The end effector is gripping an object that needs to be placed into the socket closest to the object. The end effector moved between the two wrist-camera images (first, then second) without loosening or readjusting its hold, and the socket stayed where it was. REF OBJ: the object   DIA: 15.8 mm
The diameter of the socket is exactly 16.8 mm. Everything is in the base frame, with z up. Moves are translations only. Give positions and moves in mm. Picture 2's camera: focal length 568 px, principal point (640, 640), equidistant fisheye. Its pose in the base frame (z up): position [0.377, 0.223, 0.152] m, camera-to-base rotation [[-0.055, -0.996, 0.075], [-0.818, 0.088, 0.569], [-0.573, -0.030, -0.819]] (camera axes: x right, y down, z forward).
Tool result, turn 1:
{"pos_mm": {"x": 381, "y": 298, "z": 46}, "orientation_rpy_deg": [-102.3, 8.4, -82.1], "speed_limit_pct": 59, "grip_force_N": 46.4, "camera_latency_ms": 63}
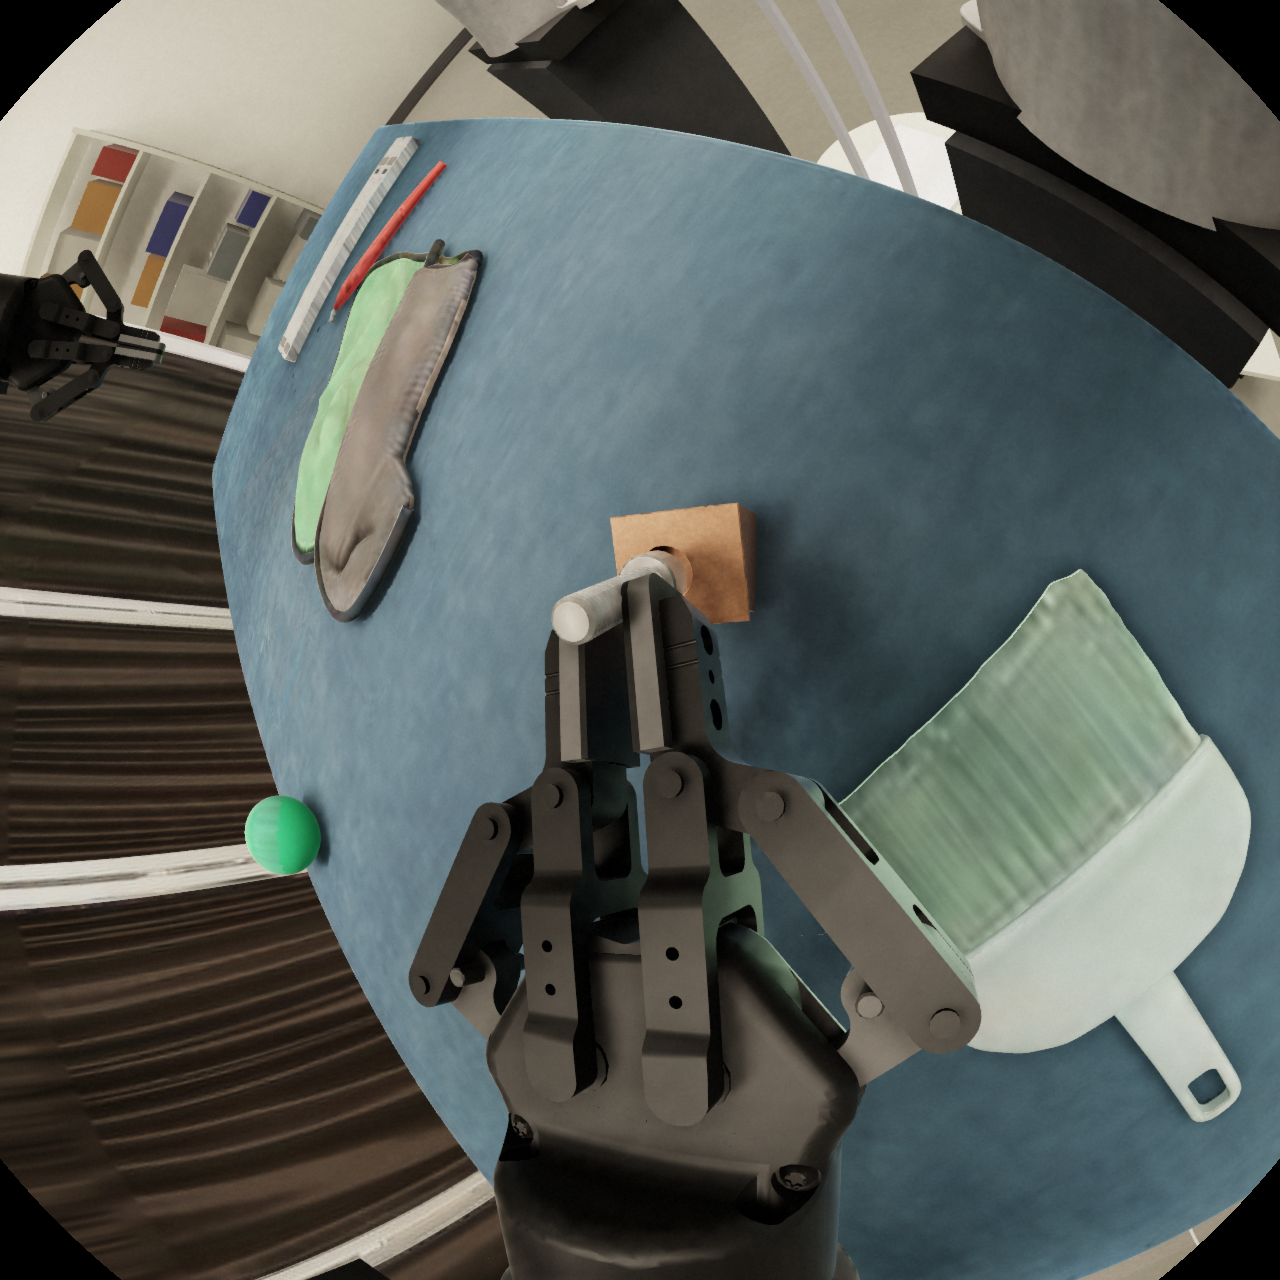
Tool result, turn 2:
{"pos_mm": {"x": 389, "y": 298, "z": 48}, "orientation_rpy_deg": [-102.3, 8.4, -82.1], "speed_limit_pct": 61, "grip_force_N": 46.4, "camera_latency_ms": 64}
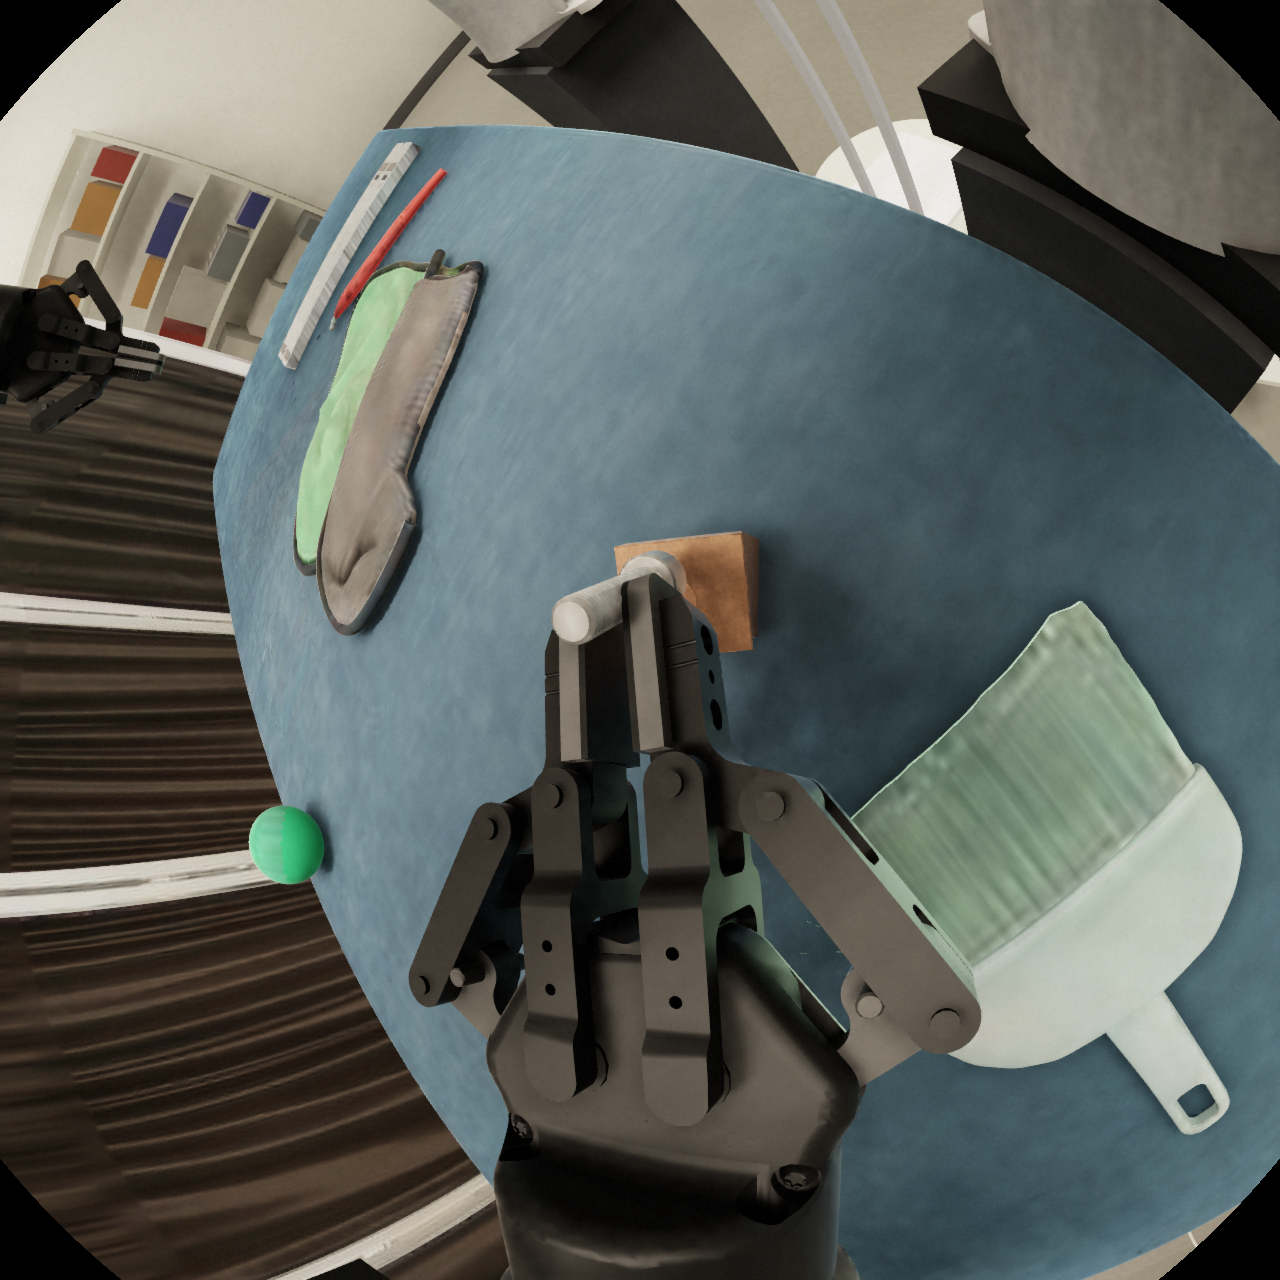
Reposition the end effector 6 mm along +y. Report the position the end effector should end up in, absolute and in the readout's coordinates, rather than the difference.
{"x": 389, "y": 304, "z": 48}

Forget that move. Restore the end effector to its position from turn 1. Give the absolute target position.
{"x": 381, "y": 298, "z": 46}
